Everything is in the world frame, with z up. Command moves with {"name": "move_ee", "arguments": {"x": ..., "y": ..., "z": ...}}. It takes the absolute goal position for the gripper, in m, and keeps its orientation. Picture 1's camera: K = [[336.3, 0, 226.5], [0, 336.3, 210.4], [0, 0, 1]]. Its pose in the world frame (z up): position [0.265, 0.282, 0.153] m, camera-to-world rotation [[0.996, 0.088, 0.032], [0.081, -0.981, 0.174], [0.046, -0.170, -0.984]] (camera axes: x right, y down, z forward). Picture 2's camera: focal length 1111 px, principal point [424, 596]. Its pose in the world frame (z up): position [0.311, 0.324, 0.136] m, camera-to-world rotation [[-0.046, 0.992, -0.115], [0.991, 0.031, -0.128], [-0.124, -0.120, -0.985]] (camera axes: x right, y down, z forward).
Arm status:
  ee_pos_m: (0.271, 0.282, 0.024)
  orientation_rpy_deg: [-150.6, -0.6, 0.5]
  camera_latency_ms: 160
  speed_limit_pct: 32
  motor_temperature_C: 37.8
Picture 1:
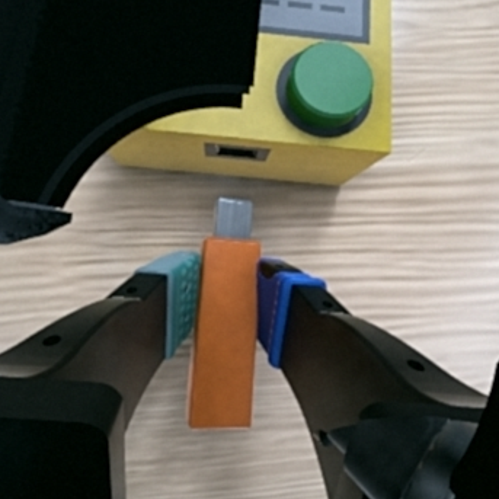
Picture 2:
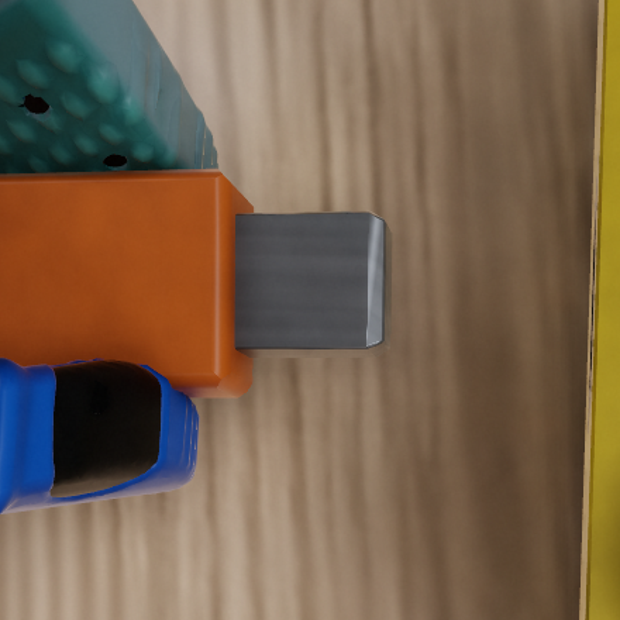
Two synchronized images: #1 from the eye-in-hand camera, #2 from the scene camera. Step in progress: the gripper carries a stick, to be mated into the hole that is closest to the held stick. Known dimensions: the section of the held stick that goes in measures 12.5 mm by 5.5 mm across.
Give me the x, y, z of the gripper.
(0.271, 0.282, 0.024)
